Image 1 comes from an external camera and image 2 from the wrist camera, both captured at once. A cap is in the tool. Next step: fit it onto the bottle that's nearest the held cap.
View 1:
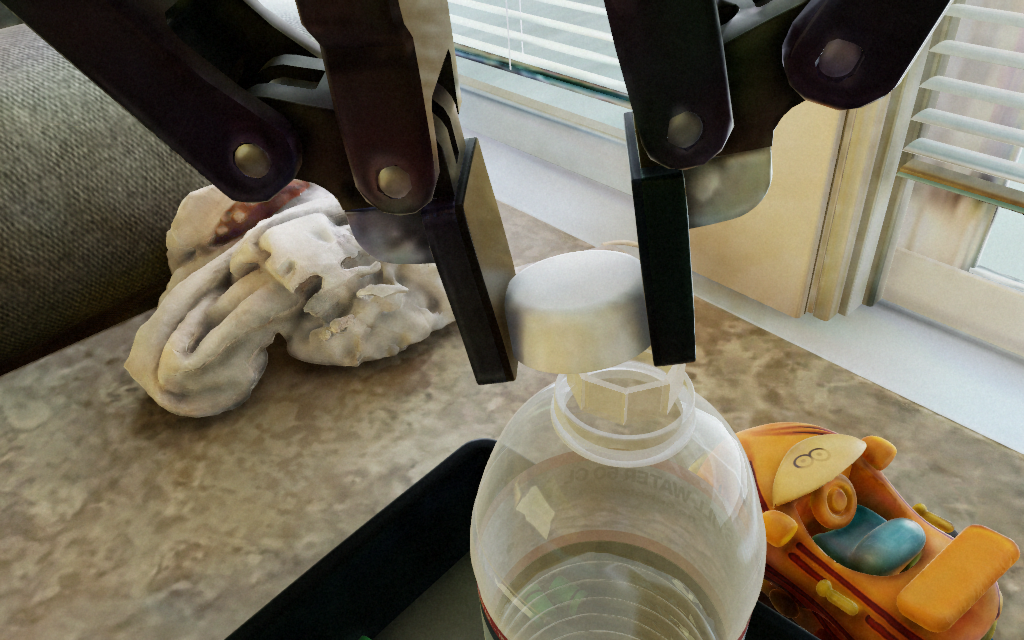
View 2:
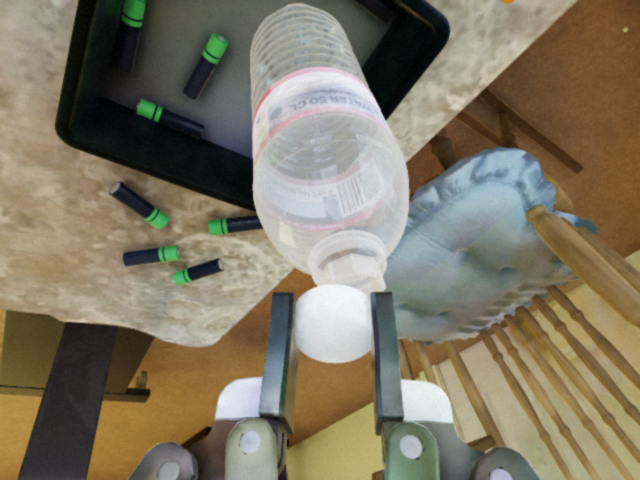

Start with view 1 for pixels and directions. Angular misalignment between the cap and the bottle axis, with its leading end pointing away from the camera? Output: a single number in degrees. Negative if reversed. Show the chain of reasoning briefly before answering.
If it were straight, the cap would be seen about 51° from end-on
It's seen about 61° from end-on
Its back end leans 61 - 51 = 10° farther from the camera, so its leading end points closer to the camera
Final answer: -10
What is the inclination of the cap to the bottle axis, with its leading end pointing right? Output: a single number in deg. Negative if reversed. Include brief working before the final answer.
Leading end at [584, 333]
10 mm back along its center line: [575, 283]
If it were straight, that would be at [584, 287]
The difference has a component of 9.9 px left
At about 5.89 px/mm, that's 9.9 / 5.89 = 1.7 mm
Its back end leans asin(1.7 / 10) = 10° that way, so its leading end points right
Final answer: 10
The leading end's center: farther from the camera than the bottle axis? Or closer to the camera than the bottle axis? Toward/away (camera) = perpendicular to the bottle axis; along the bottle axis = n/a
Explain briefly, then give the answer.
View 1: leading end at [584, 333], bottle at [626, 353]
View 2: leading end at [334, 313], bottle at [354, 291]
Let g be the gap along the axis, d the offset away from view 1's camera, and s the offset to the right in view 1
s ≈ -7.7 mm
In view 1 it looks 3.0 mm out along the axis: 0.77 g + 0.64 d + 0.02 s = 3.0
In view 2 it looks 5.3 mm out along the axis: 0.83 g - 0.55 d + 0.09 s = 5.3
Solving: g = 5.8 mm, d = -2.1 mm
Final answer: Closer
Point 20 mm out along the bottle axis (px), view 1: [632, 261]
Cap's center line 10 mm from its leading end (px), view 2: [333, 337]
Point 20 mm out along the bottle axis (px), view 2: [366, 345]
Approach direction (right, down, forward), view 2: [-0.13, -0.73, 0.67]
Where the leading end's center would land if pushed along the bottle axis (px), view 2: [331, 298]
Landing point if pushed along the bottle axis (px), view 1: [583, 358]
